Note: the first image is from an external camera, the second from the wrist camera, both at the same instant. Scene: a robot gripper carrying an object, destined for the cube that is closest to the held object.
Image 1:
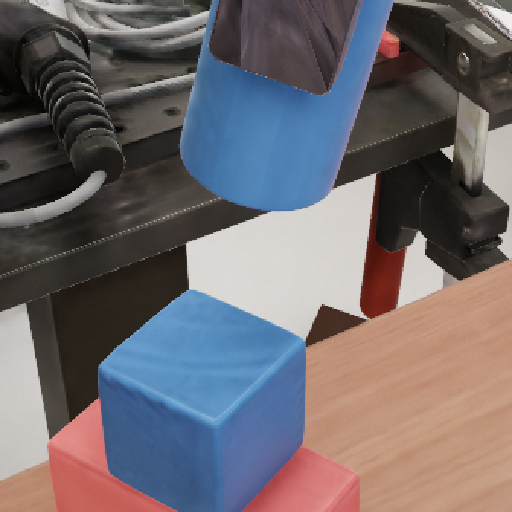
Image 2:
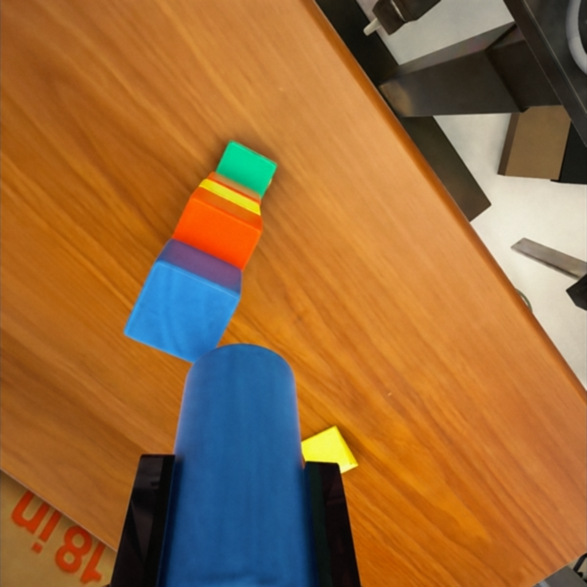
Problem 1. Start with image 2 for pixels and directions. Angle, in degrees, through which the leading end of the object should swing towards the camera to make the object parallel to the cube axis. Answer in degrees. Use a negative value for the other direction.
-13

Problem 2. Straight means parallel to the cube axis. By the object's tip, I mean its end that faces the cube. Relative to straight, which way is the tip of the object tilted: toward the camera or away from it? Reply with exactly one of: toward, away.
toward

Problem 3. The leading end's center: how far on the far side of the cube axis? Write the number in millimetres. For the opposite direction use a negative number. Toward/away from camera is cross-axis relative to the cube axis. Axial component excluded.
3.7

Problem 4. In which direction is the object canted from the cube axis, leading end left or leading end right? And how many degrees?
left, 2°

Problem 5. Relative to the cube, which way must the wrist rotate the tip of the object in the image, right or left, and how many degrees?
Right, 2 degrees
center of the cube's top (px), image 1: (202, 350)
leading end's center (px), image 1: (257, 163)
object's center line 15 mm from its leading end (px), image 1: (274, 98)
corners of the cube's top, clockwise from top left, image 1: (90, 364), (190, 282), (310, 335), (217, 426)
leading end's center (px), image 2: (240, 384)
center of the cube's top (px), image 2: (181, 316)
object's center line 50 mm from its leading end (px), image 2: (234, 571)
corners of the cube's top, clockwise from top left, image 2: (154, 257), (242, 296), (205, 370), (120, 336)
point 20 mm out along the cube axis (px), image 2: (172, 343)
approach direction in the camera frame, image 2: [-0.09, -0.34, 0.94]
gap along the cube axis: 30.8 mm
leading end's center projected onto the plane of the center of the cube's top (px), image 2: (242, 336)
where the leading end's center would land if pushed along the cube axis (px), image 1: (259, 290)

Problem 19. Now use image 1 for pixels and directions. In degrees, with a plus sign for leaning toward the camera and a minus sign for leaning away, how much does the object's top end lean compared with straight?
+3°

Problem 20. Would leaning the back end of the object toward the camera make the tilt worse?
Yes
